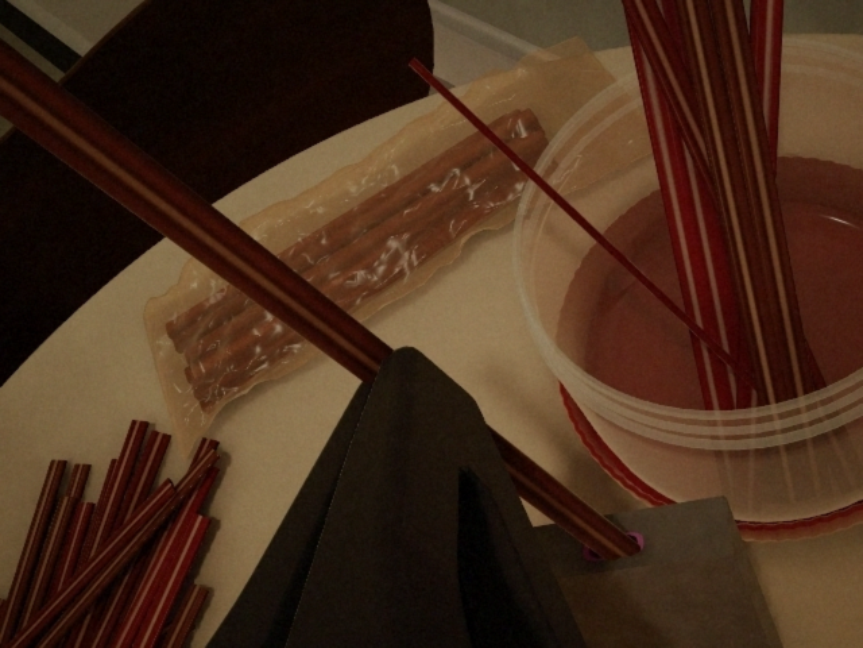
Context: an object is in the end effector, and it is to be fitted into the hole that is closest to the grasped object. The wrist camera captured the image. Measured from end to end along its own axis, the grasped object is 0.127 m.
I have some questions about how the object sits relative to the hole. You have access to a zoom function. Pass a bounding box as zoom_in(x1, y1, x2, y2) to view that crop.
zoom_in(500, 400, 700, 600)
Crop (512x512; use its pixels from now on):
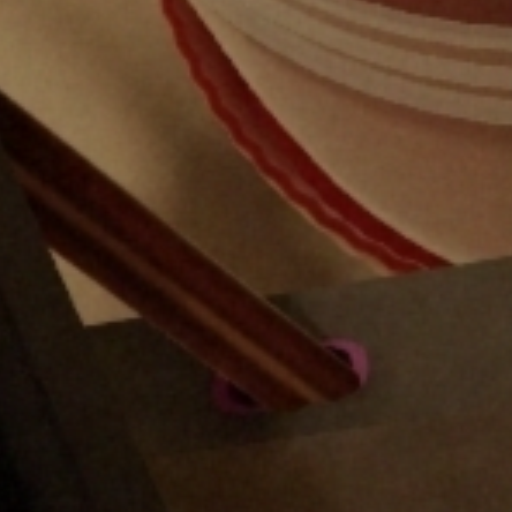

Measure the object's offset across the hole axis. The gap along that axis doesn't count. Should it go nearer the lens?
No

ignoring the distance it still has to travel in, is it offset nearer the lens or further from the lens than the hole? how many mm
nearer the lens, 2.6 mm

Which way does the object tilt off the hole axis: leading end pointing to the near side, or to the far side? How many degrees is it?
6° to the far side

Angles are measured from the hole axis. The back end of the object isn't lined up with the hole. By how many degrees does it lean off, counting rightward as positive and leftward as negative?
-14°

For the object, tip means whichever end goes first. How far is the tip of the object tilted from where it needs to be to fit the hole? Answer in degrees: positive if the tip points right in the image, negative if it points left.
+14°

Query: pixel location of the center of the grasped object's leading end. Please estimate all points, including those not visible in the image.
(313, 391)

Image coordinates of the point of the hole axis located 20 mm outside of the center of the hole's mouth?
(183, 176)

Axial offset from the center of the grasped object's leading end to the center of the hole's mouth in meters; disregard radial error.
0.0012 m

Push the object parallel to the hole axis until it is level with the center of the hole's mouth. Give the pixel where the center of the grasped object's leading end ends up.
(318, 402)

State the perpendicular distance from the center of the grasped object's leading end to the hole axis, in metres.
0.0028
